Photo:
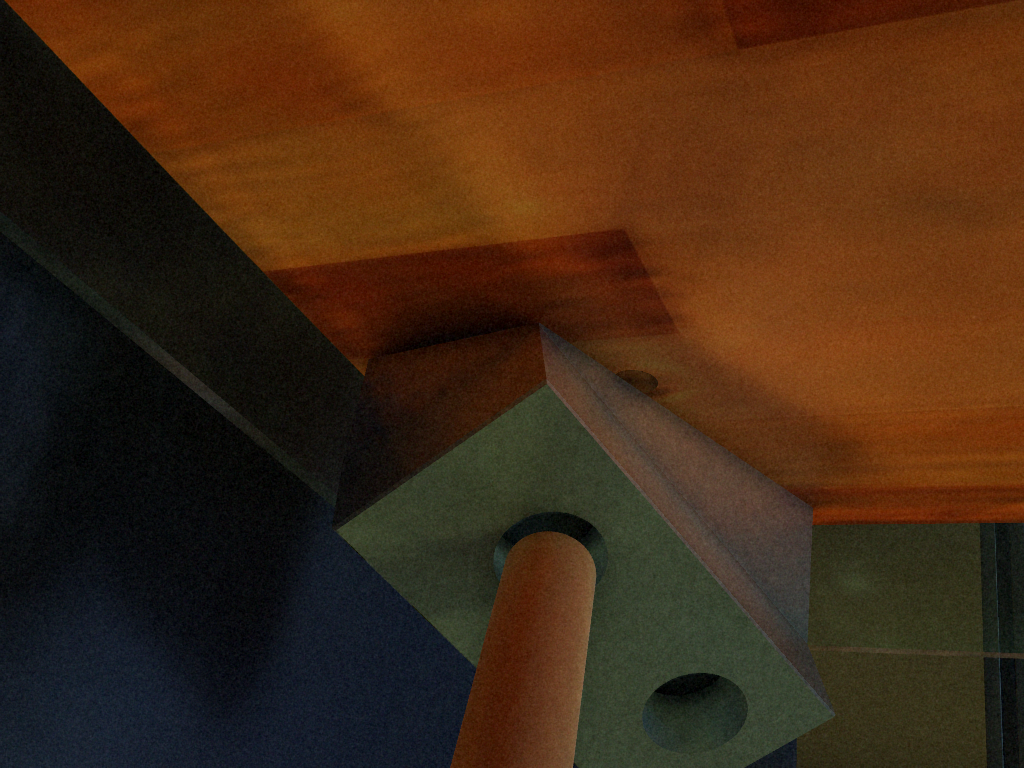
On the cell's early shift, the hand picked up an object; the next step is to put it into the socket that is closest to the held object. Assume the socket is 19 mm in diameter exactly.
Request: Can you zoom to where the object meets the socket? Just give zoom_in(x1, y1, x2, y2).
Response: zoom_in(420, 408, 780, 768)
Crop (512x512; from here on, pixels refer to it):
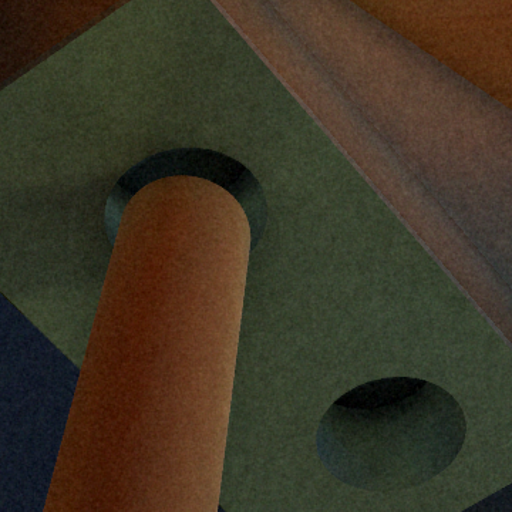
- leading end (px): [185, 232]
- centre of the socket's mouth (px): [185, 216]
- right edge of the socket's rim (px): [267, 206]
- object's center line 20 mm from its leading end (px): [168, 329]
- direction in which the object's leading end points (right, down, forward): [0.12, -0.36, 0.93]
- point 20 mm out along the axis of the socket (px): [198, 327]
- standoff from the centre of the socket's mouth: 0.0036 m
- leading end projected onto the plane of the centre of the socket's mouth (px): [183, 213]
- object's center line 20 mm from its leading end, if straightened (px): [198, 347]
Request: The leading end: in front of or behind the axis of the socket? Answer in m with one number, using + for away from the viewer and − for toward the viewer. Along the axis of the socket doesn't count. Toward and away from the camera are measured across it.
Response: -0.0004
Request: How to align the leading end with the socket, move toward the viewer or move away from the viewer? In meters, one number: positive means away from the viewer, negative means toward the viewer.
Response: 0.0004
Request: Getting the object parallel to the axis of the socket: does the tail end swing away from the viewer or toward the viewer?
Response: away
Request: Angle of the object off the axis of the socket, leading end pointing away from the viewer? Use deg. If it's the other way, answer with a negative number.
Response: 7
